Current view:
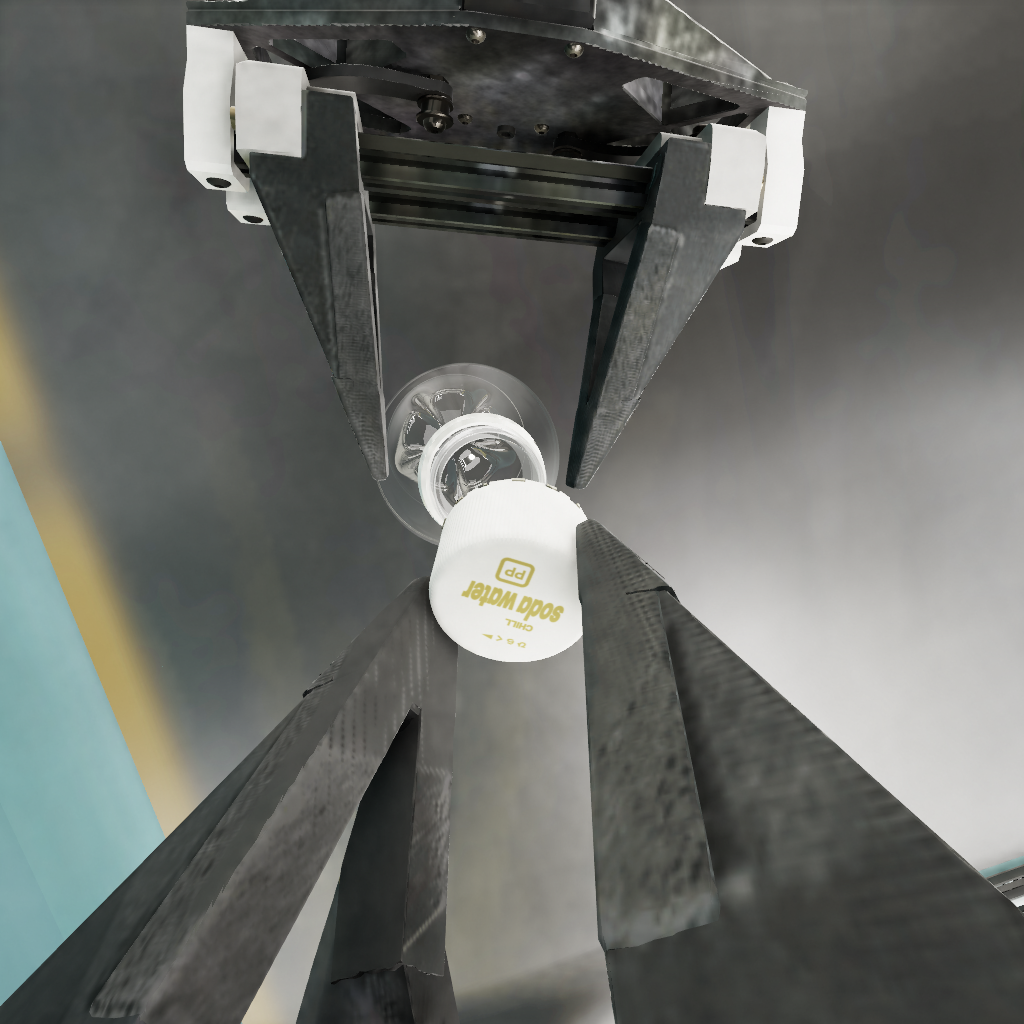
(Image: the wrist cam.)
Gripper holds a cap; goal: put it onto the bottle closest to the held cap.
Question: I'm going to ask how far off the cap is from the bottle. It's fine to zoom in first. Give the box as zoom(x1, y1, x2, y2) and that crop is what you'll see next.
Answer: zoom(330, 380, 700, 750)
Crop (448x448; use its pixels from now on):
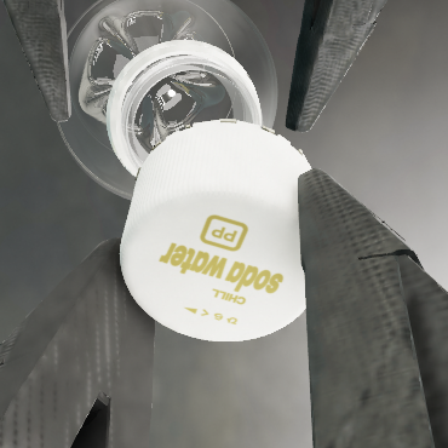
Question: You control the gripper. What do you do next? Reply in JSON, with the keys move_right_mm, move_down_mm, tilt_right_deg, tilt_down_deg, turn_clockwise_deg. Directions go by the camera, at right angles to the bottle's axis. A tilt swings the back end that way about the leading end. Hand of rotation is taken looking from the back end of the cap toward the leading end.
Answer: {"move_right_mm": -4.1, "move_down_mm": -9.6, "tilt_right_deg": 11, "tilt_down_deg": -24, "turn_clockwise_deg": 0}
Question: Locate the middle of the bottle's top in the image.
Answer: [194, 130]
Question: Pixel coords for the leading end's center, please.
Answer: [227, 198]
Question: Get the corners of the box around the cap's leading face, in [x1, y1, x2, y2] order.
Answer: [135, 118, 320, 269]
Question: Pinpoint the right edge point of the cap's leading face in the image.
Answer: [320, 206]
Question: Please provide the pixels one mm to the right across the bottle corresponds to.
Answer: 5.6
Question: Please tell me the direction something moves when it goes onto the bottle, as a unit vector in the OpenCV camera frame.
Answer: [-0.13, -0.16, 0.98]
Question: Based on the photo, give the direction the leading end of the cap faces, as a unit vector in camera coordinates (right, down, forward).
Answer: [0.07, -0.54, 0.84]
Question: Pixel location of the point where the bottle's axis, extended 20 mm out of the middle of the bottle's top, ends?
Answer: [206, 147]
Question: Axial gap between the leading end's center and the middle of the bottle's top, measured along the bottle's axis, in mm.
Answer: Unclear when looking along the axis: about 8 to 22 mm. A look from the side would help.
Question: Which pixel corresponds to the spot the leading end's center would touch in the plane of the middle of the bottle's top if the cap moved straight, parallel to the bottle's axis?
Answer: [216, 182]
